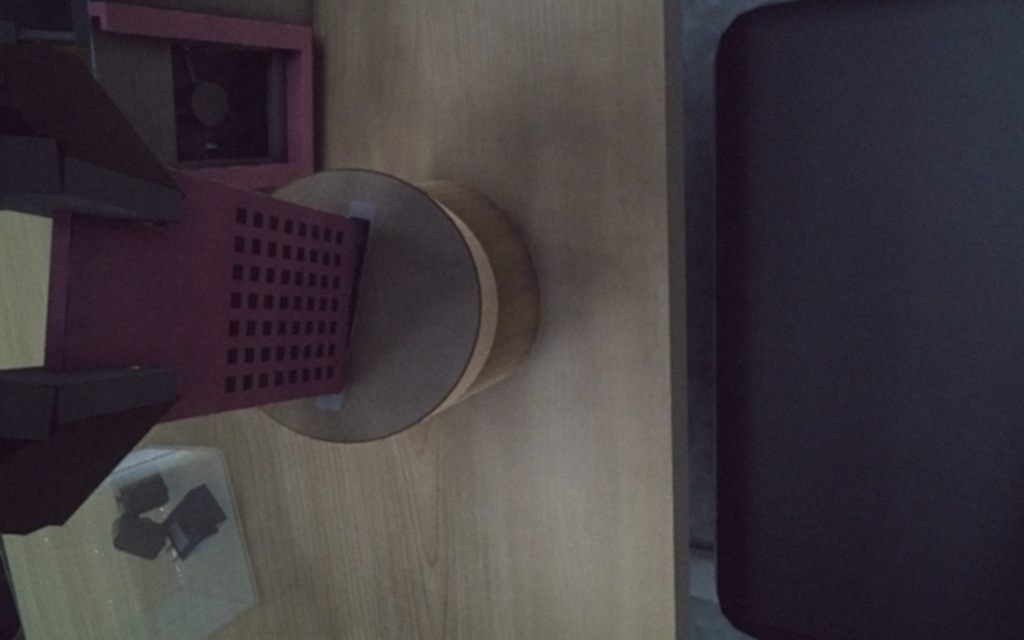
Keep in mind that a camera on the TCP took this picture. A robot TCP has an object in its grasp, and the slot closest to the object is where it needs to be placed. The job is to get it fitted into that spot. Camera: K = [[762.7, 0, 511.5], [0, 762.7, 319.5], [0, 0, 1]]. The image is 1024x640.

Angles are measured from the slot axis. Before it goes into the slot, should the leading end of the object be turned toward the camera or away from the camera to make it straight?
away
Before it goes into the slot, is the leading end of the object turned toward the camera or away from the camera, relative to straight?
toward
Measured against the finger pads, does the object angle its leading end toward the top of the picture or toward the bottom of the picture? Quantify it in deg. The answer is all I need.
0°
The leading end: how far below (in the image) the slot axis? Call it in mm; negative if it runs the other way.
-0.1
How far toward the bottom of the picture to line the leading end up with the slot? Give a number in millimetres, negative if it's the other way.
0.1
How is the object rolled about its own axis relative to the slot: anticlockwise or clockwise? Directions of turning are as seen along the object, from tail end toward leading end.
Anticlockwise
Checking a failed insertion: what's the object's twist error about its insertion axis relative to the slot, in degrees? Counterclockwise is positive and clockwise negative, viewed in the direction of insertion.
6°
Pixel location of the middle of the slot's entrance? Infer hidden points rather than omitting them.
(345,305)
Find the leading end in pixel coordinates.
(344,305)
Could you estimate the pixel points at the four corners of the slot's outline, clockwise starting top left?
(350,216), (371,219), (340,395), (319,391)
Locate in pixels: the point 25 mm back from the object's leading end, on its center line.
(303,303)
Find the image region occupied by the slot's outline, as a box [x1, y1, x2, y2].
[319, 216, 371, 395]
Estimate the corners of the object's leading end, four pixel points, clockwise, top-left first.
(344,221), (356,221), (345,389), (333,388)
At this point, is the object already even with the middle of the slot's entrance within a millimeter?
Yes
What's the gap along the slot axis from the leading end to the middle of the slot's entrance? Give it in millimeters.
0.8 mm
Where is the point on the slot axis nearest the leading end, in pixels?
(344,305)
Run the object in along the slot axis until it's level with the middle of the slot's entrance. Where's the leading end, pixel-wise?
(345,305)
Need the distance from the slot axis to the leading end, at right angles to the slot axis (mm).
0.2
